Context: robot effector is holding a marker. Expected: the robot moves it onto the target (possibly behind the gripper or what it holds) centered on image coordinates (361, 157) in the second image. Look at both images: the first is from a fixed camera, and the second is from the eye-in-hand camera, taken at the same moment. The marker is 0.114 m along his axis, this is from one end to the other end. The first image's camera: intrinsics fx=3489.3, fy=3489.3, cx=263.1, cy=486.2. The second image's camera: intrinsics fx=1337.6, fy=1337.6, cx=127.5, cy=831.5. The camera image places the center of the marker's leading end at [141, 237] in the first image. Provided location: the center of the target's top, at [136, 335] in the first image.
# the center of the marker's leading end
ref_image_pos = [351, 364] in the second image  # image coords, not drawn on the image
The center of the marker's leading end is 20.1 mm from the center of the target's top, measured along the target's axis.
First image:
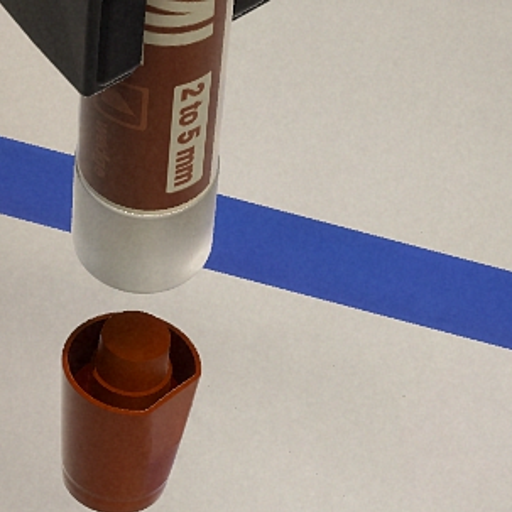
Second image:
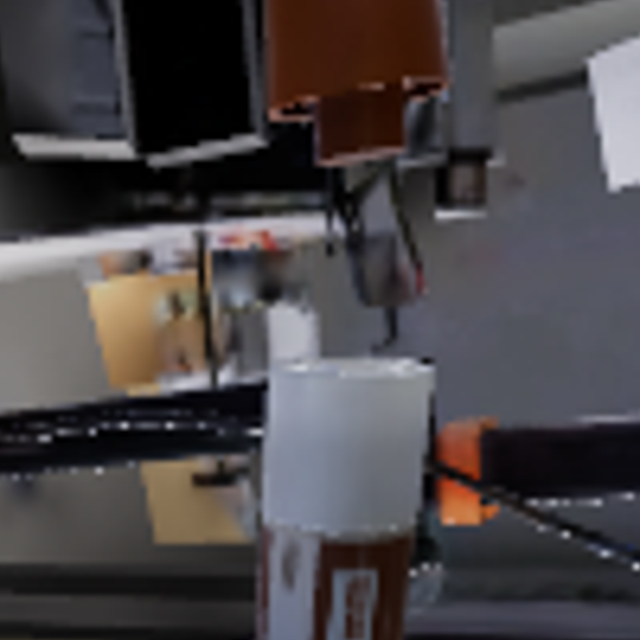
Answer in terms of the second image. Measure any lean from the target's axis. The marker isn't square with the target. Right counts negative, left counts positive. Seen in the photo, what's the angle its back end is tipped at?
9°
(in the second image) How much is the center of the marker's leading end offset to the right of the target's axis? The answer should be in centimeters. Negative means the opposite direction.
-0.26
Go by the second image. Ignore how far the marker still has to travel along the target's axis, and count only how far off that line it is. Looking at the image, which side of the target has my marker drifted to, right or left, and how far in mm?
Left, 2.6 mm
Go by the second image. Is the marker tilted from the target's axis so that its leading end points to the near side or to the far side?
Near side
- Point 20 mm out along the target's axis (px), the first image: [153, 227]
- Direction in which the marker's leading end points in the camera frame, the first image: [-0.07, 0.53, 0.84]
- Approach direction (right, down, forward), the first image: [-0.14, 0.65, 0.74]
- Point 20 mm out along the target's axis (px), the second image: [375, 360]
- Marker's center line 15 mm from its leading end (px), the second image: [339, 502]
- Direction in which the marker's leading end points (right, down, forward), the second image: [0.02, -0.90, -0.43]
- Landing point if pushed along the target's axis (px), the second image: [336, 161]
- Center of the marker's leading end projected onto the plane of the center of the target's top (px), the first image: [124, 346]
